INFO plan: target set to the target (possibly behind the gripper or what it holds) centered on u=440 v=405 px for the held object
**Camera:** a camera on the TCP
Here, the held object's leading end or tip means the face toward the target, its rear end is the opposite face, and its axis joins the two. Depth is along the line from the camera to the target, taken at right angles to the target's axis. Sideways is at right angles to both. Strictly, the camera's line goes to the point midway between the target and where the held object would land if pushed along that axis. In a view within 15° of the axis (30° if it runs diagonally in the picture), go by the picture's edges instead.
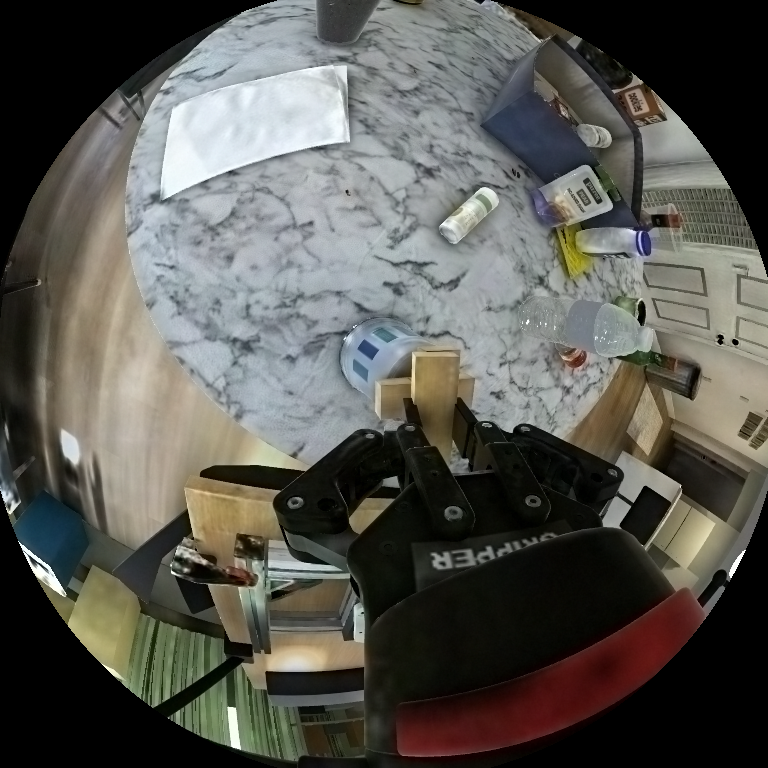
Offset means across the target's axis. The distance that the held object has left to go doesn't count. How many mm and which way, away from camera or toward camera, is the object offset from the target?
8.5 mm toward the camera.
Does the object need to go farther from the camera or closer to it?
Farther from the camera, by 8.5 mm.
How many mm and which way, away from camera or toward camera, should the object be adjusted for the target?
8.5 mm away from the camera.
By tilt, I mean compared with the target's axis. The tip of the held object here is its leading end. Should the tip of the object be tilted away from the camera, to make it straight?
No
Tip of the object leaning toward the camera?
No
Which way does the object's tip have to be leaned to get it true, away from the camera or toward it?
Toward
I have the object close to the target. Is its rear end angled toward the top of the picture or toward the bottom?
Bottom
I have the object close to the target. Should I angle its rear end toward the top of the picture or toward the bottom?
Top
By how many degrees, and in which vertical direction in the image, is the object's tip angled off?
9° up
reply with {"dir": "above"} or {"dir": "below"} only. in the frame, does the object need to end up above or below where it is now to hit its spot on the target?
{"dir": "above"}
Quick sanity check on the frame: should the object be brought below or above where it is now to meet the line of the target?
Above
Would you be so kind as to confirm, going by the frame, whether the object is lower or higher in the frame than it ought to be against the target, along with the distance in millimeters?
Lower, 6.7 mm
